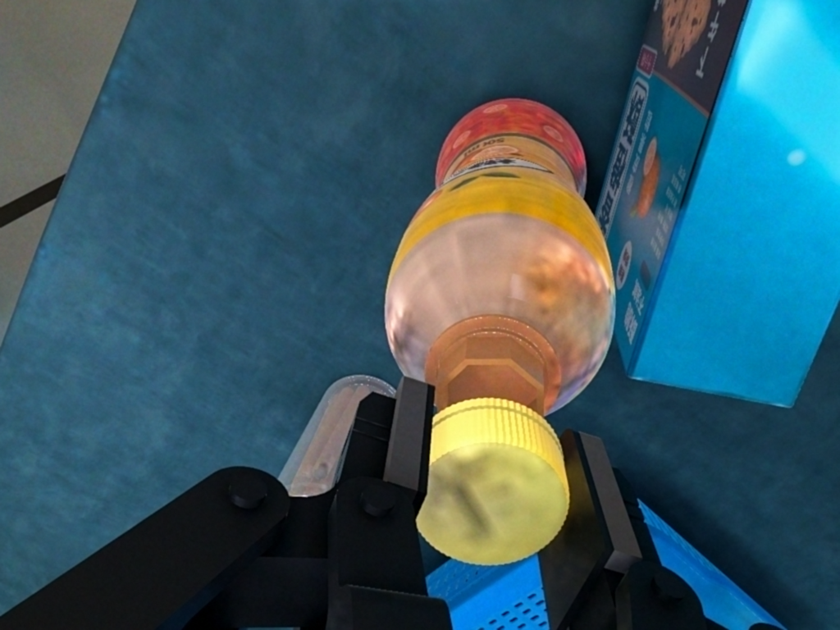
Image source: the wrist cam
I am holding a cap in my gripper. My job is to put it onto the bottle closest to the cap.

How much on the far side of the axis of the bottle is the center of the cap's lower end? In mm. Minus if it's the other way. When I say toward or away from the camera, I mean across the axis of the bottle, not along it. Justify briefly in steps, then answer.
Leading end at [486, 462], bottle at [489, 406]
Gap along the axis ≈ 15.1 mm
Pushed straight on, it lands at [488, 419]
Its miss has a component of 13.7 px farther from the camera
Scale that way ≈ 3.83 px/mm
Offset = 13.7 / 3.83 = 3.6 mm
Answer: 3.6
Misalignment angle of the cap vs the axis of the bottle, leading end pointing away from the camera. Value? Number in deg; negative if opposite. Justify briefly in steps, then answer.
If it were straight, the cap would be seen about 37° from end-on
It's seen about 36° from end-on
Its back end leans 37 - 36 = 1° closer to the camera, so its leading end points farther from the camera
Answer: 1
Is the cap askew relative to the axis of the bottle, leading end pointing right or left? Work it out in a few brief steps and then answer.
Leading end at [486, 462]
10 mm back along its center line: [488, 494]
If it were straight, that would be at [484, 494]
The difference has a component of 4.5 px right
At about 5.32 px/mm, that's 4.5 / 5.32 = 0.8 mm
Its back end leans asin(0.8 / 10) = 5° that way, so its leading end points left
Answer: left
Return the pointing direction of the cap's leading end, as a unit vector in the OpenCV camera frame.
[0.03, -0.41, 0.91]
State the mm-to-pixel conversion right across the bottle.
4.6
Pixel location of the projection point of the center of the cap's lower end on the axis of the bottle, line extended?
[487, 447]
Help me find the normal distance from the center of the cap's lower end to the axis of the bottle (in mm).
3.6
